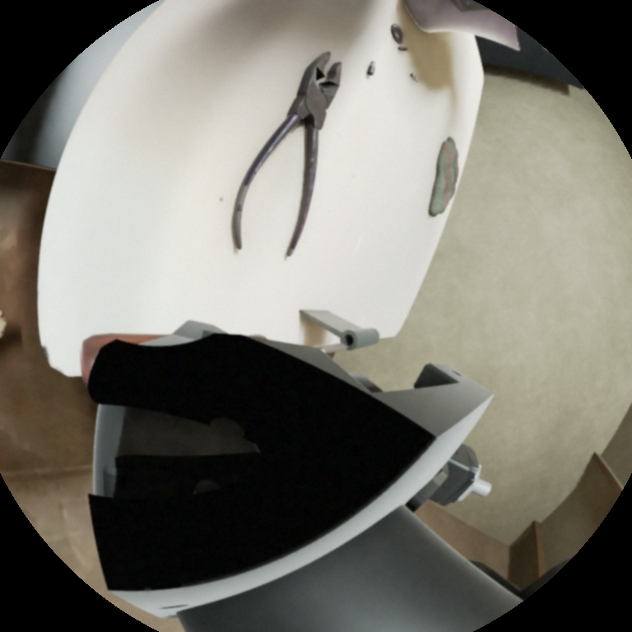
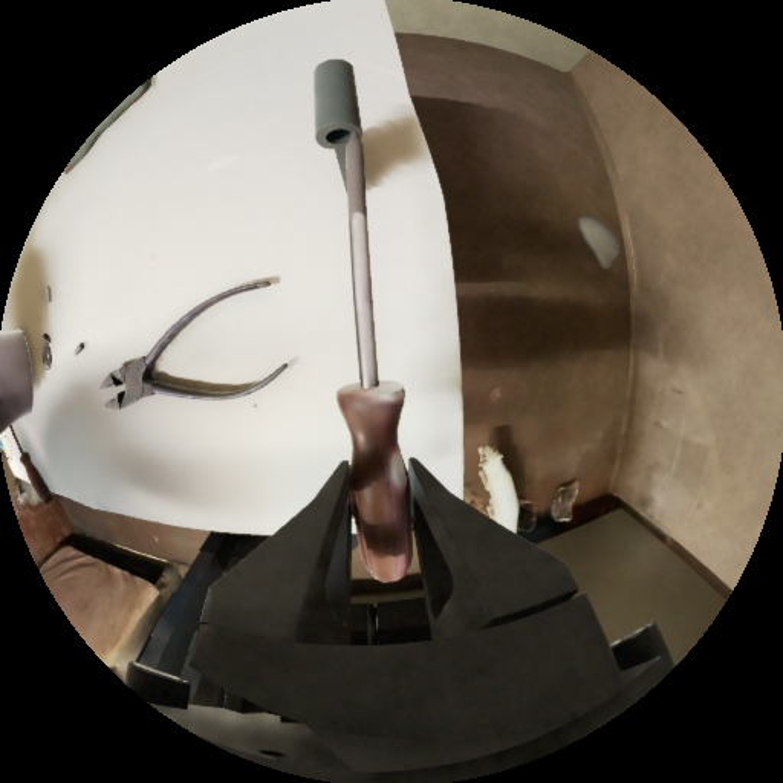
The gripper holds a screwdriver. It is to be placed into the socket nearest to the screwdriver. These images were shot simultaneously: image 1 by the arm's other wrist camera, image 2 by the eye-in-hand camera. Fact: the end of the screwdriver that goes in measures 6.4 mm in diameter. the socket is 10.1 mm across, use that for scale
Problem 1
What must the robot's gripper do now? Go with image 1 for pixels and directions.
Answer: Tilt the screwdriver's back end 3° toward the bottom of the picture and 2° further from the camera, pivoting on its leading end. Shift the screwdriver 5.6 mm toward the top of the picture and 2.4 mm nearer to the camera. Then slide it straight in.
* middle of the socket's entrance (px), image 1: x=348, y=340
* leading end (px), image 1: x=347, y=346
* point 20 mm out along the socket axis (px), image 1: x=336, y=342
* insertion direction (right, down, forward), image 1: [0.61, 0.00, 0.79]
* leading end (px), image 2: x=354, y=132
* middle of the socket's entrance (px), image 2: x=338, y=136
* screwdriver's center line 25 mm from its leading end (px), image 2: x=356, y=181
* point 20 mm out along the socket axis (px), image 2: x=342, y=174
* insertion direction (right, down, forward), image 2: [-0.12, -0.96, -0.24]
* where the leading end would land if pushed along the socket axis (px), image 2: x=354, y=132
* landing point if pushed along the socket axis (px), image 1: x=347, y=346
